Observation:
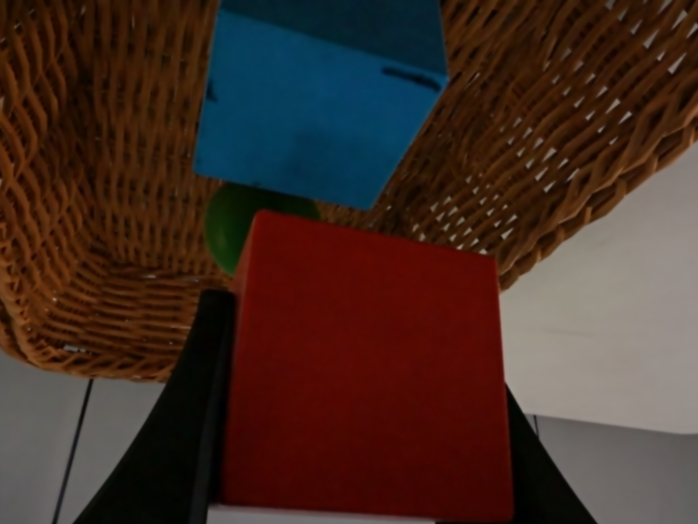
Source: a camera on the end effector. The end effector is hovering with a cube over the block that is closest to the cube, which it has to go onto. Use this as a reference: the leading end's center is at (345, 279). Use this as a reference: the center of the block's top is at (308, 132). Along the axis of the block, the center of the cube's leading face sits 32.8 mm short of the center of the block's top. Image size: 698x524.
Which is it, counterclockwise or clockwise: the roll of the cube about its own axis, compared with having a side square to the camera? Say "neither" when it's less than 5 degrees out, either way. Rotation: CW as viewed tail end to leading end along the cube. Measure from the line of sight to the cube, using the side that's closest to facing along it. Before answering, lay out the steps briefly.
Across its leading end, its midline runs from (238, 260) to (442, 296)
Square to the camera, that would run from (238, 273) to (452, 285)
So it's rolled about 16° clockwise
Final answer: clockwise
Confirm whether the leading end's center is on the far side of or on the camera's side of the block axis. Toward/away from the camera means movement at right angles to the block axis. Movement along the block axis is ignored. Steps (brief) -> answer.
Leading end at (345, 279), block at (308, 132)
Gap along the axis ≈ 32.8 mm
Pushed straight on, it lands at (346, 169)
Its miss has a component of 35.1 px away from the camera
Scale that way ≈ 2.81 px/mm
Offset = 35.1 / 2.81 = 12.5 mm
Final answer: far side
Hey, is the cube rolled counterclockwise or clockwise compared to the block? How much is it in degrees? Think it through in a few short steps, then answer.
Across its leading end, its midline runs from (238, 260) to (442, 296)
Matched to the block, that would run from (238, 259) to (442, 296)
So it's rolled about 1° counterclockwise
Final answer: 1 degree counterclockwise
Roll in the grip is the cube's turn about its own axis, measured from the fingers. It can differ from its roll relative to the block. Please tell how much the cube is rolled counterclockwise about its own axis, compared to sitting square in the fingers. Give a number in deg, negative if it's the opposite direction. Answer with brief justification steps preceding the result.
Across its leading end, its midline runs from (238, 260) to (442, 296)
Square in the fingers, that would run from (238, 260) to (443, 296)
So it's rolled about 0°
Final answer: 0
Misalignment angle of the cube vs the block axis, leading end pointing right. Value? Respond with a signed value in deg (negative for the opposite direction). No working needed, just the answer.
2
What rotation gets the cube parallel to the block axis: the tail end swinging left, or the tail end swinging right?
right
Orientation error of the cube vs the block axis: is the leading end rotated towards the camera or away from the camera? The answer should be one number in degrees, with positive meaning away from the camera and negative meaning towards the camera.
-7
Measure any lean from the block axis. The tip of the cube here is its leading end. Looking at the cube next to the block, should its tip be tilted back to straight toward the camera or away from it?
Its tip should be tilted back away from the camera.
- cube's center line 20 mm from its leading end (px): (340, 365)
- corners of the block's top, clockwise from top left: (216, 9), (453, 80), (370, 214), (190, 175)
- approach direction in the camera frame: [0.00, -0.85, 0.53]
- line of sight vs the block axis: 45 degrees
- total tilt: 7 degrees
